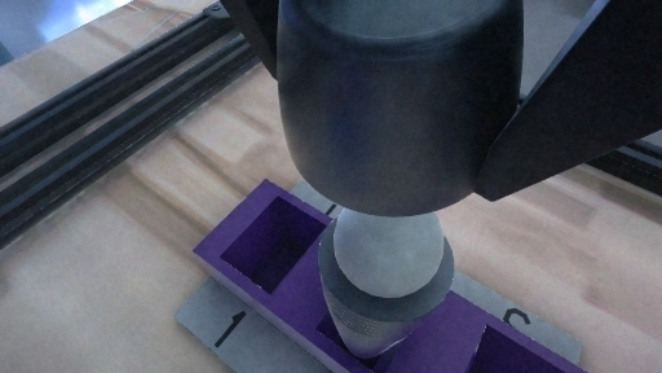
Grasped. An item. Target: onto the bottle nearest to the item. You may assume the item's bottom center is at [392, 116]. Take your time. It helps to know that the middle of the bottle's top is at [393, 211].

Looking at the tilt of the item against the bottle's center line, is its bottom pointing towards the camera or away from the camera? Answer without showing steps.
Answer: away
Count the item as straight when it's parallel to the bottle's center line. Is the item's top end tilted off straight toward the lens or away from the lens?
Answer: Toward the lens, 10 degrees.
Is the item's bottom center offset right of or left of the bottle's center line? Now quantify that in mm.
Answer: left, 4.0 mm
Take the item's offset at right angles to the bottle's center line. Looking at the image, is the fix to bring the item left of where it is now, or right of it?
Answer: The fix is to bring it right.
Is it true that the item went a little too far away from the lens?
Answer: Yes
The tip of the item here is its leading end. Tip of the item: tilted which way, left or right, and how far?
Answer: 4° to the right
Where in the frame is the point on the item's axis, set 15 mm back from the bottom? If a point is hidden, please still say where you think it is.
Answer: [394, 60]
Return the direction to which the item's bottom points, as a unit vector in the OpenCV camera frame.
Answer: [0.13, 0.46, 0.88]
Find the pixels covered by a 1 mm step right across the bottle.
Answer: 3.7
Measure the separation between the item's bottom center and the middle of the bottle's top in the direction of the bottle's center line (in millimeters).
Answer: 33.1 mm
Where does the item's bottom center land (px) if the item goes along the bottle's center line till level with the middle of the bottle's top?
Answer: [379, 205]
